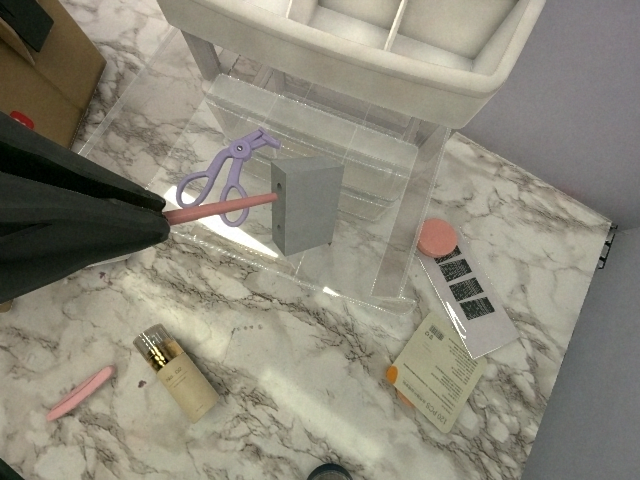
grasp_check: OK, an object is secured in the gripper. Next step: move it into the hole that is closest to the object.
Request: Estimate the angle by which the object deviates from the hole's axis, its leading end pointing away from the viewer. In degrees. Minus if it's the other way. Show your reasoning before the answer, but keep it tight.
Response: If it were straight, the object would be seen about 68° from end-on
It's seen about 68° from end-on
Its rear end leans 68 - 68 = 0°
Answer: 0
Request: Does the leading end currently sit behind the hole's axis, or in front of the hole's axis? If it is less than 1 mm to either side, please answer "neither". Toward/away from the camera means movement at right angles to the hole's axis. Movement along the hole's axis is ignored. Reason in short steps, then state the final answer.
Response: Leading end at [276, 196], hole at [279, 188]
Gap along the axis ≈ 5.3 mm
Pushed straight in, it lands at [284, 195]
Its miss has a component of 4.0 px toward the viewer
Scale that way ≈ 0.69 px/mm
Offset = 4.0 / 0.69 = 5.8 mm
Answer: in front
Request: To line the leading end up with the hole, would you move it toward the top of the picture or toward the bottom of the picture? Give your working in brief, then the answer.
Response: Leading end at [276, 196], hole at [279, 188]
Gap along the axis ≈ 5.3 mm
Pushed straight in, it lands at [284, 195]
Its miss has a component of 7.3 px toward the bottom of the picture
Scale that way ≈ 1.76 px/mm
Offset = 7.3 / 1.76 = 4.1 mm
Answer: up
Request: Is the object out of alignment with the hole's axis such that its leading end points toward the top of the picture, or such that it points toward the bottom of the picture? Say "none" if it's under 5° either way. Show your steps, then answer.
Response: Leading end at [276, 196]
30 mm back along its center line: [221, 207]
If it were straight, that would be at [221, 206]
The difference has a component of 1.3 px toward the bottom of the picture
At about 2.05 px/mm, that's 1.3 / 2.05 = 0.6 mm
Its rear end leans asin(0.6 / 30) = 1° that way, so its leading end points toward the top of the picture
Answer: none
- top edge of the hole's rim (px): [278, 182]
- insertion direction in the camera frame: [0.83, -0.26, 0.49]
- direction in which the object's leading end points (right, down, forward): [0.83, -0.28, 0.49]
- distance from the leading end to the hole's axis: 7.1 mm
